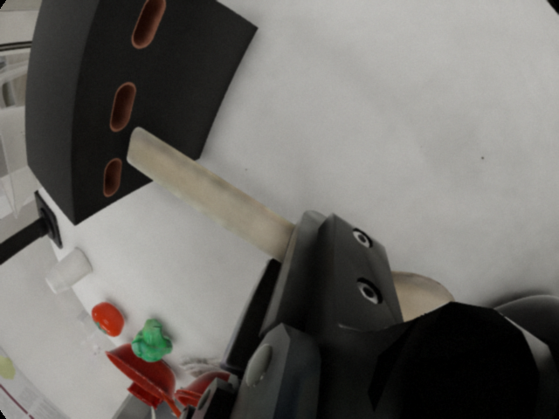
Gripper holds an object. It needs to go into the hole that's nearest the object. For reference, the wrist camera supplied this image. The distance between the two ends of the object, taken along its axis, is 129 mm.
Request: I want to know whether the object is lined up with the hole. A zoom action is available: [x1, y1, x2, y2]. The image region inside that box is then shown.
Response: [80, 0, 280, 200]
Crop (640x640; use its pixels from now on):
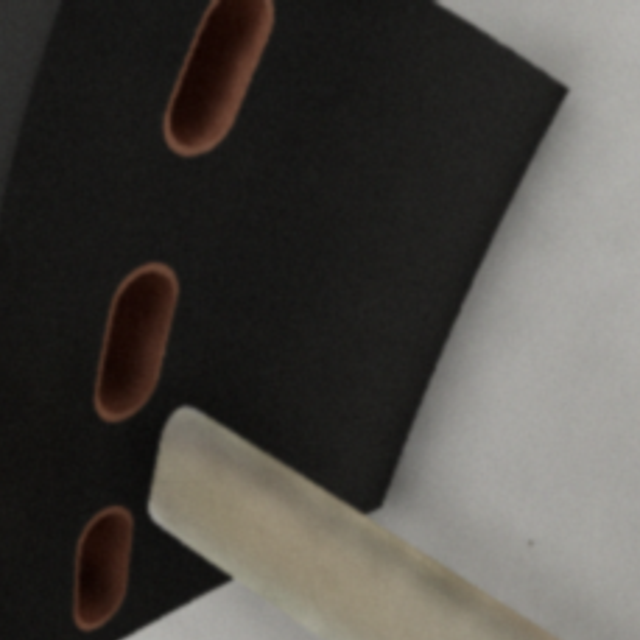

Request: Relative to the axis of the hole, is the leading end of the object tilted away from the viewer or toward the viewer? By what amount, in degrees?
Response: toward, 3°

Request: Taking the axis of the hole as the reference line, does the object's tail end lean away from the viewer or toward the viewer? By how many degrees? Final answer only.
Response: away, 3°

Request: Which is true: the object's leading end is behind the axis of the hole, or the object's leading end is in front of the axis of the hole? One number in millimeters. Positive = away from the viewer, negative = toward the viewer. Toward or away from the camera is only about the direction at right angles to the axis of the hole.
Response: +5

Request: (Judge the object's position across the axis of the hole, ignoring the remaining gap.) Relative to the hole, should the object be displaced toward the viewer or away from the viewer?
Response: Toward the viewer

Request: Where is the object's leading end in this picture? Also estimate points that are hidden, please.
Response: (166, 461)

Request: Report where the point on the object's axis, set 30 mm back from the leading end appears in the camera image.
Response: (401, 618)

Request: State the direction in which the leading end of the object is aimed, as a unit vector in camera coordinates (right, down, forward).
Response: [-0.85, -0.53, -0.05]

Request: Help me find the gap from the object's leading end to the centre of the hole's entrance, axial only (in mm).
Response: 8 mm

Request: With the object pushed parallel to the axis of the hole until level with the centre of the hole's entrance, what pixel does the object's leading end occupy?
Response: (120, 428)

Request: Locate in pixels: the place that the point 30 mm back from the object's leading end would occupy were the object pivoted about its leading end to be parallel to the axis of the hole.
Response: (394, 618)
